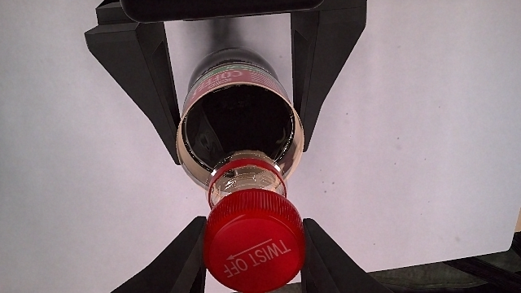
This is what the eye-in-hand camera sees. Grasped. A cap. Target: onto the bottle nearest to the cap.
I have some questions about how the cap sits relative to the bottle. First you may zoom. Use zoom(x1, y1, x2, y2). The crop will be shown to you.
zoom(170, 80, 370, 280)
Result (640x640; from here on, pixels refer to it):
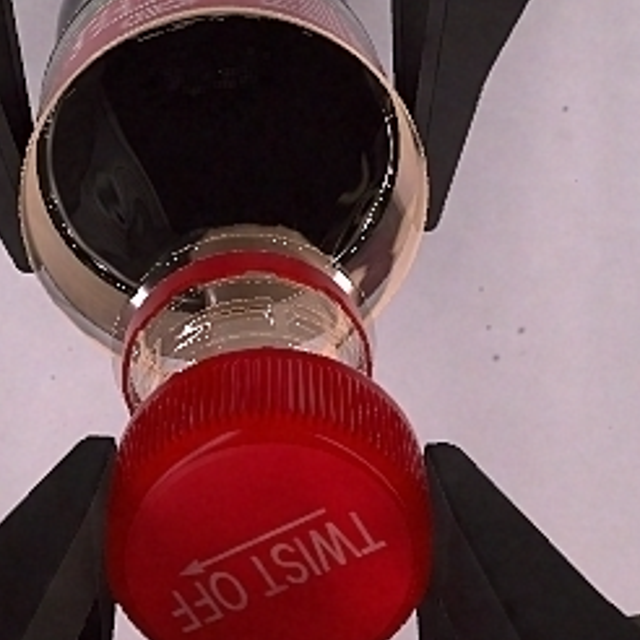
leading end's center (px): [269, 479]
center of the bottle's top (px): [255, 435]
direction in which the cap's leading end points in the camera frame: [-0.01, -0.39, 0.92]
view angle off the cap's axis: 35.3°
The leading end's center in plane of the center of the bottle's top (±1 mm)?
no
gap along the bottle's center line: 16.7 mm
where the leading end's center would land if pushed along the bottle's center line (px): [256, 383]
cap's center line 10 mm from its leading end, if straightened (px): [279, 550]
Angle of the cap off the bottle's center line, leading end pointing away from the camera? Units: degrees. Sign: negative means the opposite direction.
3.2
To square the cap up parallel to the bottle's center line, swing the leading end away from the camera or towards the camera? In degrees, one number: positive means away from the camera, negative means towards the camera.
-3.2
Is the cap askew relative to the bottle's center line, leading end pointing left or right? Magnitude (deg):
right, 5.0°
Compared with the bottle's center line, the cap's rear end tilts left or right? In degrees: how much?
left, 5.0°
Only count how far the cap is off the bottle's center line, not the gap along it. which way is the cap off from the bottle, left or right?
right
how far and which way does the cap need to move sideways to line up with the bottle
0.8 mm left
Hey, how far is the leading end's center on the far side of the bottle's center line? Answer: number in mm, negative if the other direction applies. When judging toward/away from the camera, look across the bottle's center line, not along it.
-6.9
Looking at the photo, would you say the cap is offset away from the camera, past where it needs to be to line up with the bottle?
No
